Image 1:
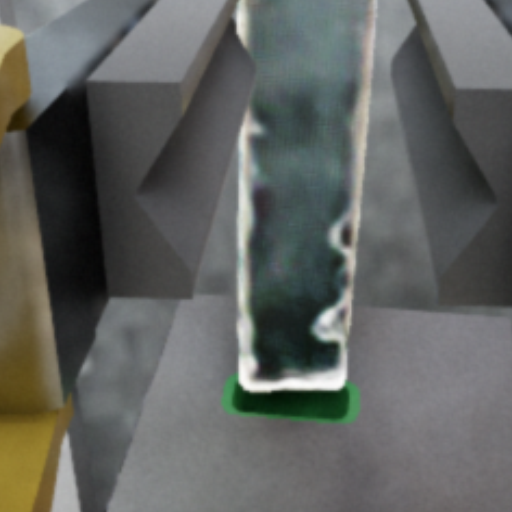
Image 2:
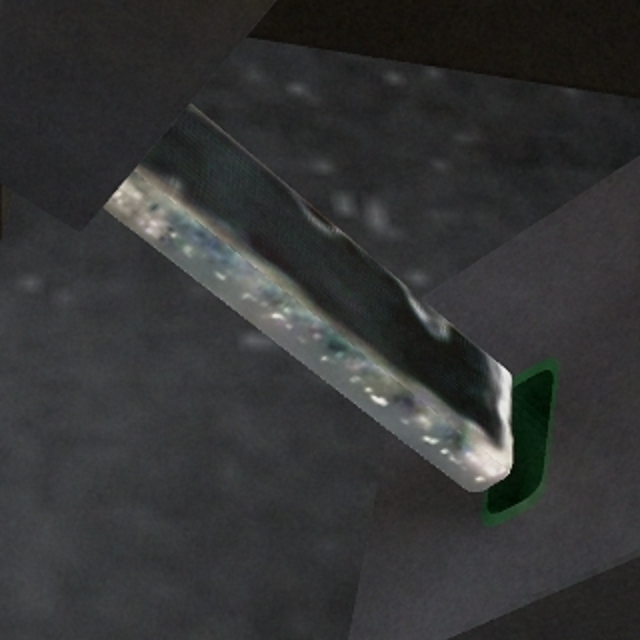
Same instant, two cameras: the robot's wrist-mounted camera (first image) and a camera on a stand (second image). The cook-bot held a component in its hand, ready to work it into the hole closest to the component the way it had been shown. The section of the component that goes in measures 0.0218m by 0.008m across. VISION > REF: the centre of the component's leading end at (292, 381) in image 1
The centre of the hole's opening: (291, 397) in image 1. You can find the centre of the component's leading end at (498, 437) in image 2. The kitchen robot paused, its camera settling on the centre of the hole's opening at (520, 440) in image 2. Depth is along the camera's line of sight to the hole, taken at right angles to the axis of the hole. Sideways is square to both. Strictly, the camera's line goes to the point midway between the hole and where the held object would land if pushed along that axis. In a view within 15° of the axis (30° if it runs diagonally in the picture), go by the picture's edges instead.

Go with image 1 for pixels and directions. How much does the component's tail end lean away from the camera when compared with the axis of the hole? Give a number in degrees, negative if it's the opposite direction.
1
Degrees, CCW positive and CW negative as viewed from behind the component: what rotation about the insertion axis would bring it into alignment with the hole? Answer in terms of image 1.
-8°
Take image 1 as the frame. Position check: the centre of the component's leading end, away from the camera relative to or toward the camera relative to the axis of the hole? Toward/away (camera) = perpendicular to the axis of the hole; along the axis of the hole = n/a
away
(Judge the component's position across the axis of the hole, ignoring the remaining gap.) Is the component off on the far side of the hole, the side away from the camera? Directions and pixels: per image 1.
Yes
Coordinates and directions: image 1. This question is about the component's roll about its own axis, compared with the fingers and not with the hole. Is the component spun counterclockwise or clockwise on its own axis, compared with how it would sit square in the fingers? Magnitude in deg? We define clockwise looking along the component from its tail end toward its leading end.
counterclockwise, 5°
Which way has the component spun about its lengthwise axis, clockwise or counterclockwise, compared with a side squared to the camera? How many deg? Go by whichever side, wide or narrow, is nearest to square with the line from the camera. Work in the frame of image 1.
counterclockwise, 3°
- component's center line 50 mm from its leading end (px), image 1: (299, 170)
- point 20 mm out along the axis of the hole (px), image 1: (291, 322)
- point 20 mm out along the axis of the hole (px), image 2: (421, 359)
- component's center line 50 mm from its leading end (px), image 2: (227, 218)
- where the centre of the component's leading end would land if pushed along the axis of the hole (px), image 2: (509, 446)
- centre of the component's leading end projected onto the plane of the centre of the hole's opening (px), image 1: (292, 389)
